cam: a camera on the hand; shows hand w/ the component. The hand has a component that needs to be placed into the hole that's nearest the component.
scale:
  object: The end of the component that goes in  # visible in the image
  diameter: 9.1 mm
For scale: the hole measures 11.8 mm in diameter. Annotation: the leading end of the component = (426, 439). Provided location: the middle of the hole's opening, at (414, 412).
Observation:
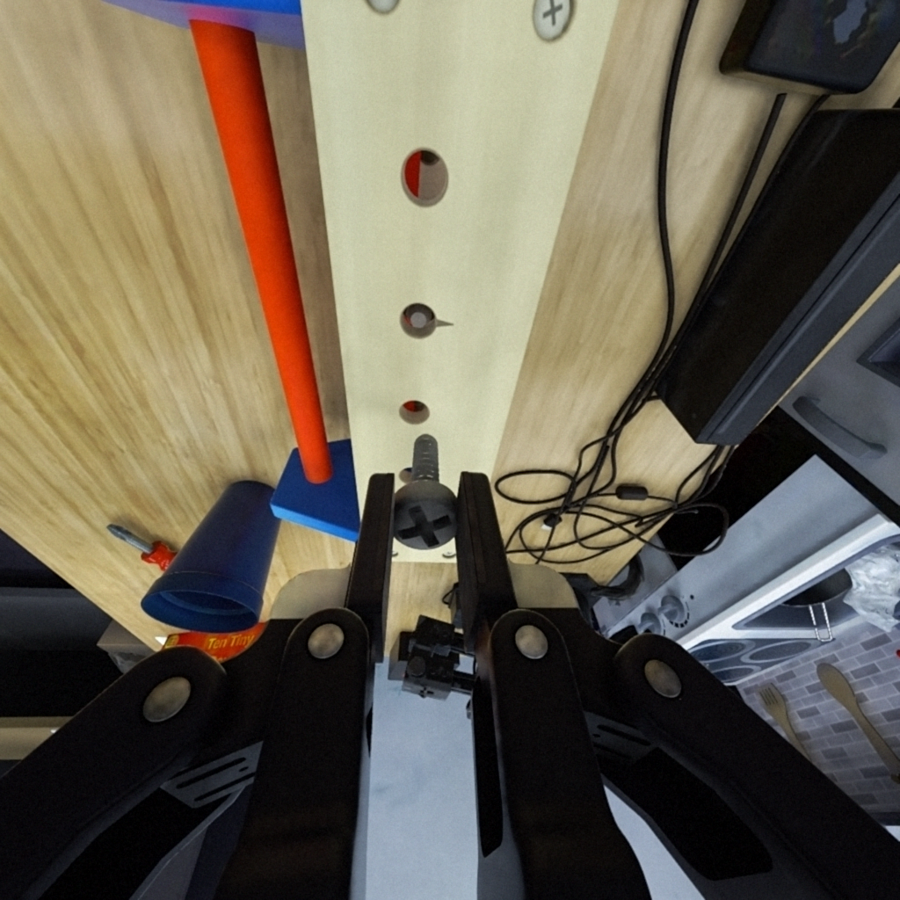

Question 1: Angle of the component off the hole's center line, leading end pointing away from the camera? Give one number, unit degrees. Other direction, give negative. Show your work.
Leading end at (426, 439)
50 mm back along its center line: (424, 527)
If it were straight, that would be at (423, 555)
The difference has a component of 23.8 px nearer to the camera
At about 2.0 px/mm, that's 23.8 / 2.0 = 11.9 mm
Its rear end leans asin(11.9 / 50) = 14° that way, so its leading end points further from the camera
Final answer: +14
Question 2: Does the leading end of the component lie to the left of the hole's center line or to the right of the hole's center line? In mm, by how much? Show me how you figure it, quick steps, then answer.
Leading end at (426, 439), hole at (414, 412)
Gap along the axis ≈ 18.7 mm
Pushed straight in, it lands at (426, 410)
Its miss has a component of 12.2 px to the right
Scale that way ≈ 2.35 px/mm
Offset = 12.2 / 2.35 = 5.2 mm
Final answer: right, 5.2 mm
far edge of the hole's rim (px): (414, 423)
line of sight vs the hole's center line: 38°
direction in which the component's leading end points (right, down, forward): [-0.05, -0.49, 0.87]
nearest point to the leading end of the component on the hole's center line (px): (412, 442)
